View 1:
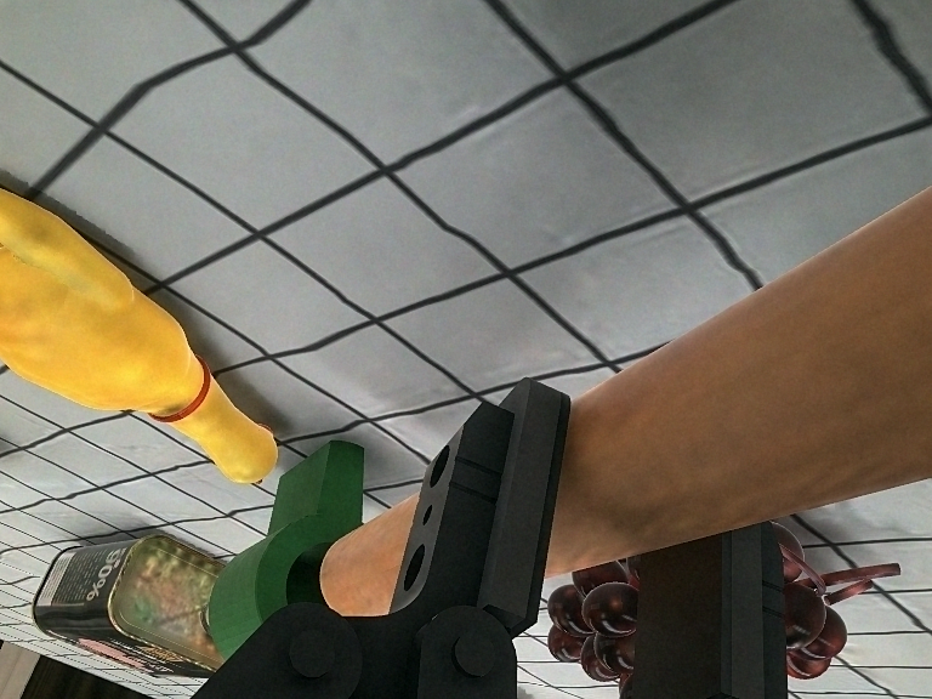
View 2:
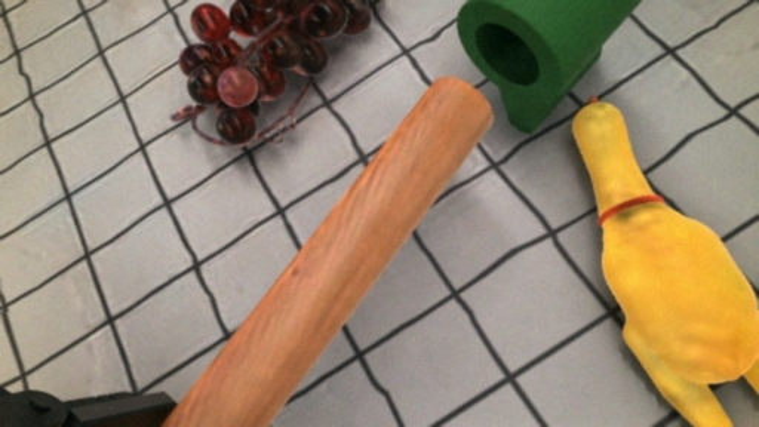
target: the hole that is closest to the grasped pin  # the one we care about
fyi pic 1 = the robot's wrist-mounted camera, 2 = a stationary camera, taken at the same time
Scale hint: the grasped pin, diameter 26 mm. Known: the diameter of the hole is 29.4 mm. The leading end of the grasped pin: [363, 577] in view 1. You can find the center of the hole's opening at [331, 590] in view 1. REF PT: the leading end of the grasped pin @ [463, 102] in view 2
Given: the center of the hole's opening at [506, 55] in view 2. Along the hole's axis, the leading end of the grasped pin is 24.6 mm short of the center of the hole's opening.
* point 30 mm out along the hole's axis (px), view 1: [371, 574]
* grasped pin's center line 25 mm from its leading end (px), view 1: [387, 567]
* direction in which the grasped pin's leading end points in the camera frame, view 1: [-0.35, 0.31, 0.88]
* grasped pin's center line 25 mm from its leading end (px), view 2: [424, 152]
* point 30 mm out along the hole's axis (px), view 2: [453, 112]
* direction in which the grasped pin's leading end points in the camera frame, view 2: [0.59, -0.77, 0.26]
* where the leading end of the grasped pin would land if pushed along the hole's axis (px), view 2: [506, 55]
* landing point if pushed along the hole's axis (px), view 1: [331, 590]
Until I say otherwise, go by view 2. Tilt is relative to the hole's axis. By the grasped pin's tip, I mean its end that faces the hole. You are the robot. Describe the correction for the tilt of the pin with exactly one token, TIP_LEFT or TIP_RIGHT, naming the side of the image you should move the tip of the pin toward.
TIP_RIGHT
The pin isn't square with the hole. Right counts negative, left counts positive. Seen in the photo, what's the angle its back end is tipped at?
-4.6°
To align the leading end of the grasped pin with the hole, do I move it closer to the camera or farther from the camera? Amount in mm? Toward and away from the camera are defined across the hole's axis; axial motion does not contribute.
0.1 mm farther
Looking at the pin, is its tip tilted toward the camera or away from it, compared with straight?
away
